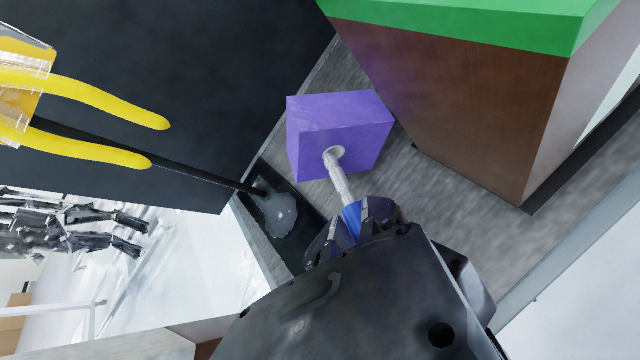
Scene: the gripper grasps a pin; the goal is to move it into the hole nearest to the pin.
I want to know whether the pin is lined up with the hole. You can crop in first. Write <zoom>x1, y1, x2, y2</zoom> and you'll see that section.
<zoom>280, 120, 380, 220</zoom>
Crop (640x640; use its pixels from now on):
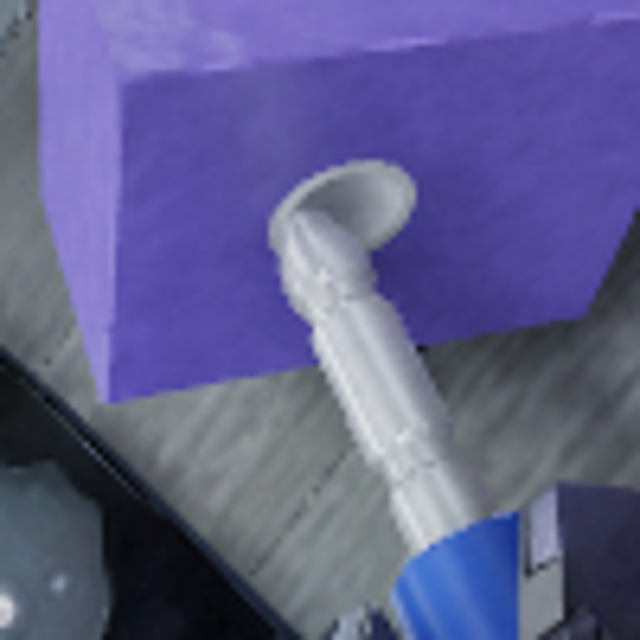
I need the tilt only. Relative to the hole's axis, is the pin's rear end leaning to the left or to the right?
right
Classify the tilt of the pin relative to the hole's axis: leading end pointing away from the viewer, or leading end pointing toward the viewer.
toward
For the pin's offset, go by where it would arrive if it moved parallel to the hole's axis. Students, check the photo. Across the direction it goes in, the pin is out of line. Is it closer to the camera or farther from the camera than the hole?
Closer
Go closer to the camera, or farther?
Farther.
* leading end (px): (301, 225)
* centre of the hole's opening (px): (342, 216)
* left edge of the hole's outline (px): (285, 241)
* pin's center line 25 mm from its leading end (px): (372, 367)
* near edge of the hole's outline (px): (328, 180)
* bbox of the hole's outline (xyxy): [283, 172, 401, 257]
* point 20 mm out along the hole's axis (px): (390, 326)
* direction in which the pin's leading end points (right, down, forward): [-0.36, -0.80, 0.48]
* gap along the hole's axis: 1 mm
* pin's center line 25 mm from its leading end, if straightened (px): (360, 366)
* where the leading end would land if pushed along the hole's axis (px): (300, 220)
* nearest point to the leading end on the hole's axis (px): (344, 220)
